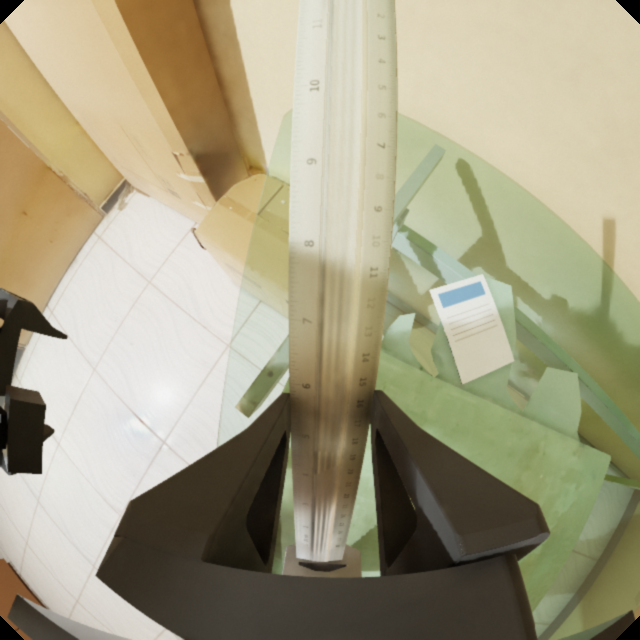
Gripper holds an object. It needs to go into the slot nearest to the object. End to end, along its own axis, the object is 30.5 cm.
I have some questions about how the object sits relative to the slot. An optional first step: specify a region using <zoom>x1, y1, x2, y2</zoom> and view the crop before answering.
<zoom>250, 450, 400, 600</zoom>
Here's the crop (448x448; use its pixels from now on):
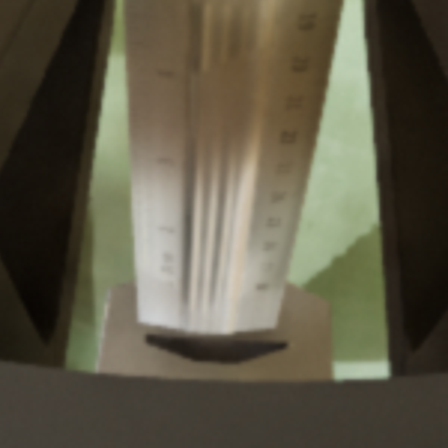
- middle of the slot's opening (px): (216, 351)
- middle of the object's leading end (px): (207, 328)
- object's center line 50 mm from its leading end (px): (215, 233)
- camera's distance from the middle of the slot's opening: 24.6 cm
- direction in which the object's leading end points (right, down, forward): [-0.03, 0.93, 0.36]
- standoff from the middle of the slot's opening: 14.7 mm
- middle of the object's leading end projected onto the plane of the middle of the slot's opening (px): (203, 351)
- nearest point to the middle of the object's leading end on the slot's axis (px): (220, 328)
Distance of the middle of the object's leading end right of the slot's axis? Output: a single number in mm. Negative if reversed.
-3.1
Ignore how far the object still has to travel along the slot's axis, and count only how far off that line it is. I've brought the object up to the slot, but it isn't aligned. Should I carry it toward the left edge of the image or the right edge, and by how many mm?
The right edge, 3.1 mm
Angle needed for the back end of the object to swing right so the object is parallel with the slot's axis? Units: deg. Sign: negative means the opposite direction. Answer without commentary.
1.0
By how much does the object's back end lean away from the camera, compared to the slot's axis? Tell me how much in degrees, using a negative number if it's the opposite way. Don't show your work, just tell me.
-2.4
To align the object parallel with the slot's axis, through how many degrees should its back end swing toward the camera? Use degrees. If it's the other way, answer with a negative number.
-2.4
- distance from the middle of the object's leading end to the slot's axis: 3.2 mm
